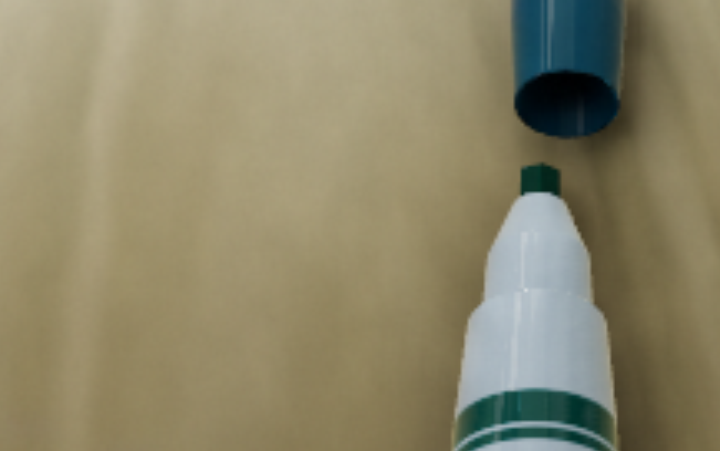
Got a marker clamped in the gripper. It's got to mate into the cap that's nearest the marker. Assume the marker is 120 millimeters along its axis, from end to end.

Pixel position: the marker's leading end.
[536, 165]
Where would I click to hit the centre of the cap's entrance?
[566, 104]
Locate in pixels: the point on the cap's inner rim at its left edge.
[516, 103]
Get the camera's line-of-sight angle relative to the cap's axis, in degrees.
49°
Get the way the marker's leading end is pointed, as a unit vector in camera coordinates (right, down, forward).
[-0.02, -0.72, 0.69]
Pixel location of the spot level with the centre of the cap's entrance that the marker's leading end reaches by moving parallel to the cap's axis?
[538, 102]
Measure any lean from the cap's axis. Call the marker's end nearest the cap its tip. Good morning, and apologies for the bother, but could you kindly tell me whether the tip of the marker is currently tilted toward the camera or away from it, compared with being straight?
Away
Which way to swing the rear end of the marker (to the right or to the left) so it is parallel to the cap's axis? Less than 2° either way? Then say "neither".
neither
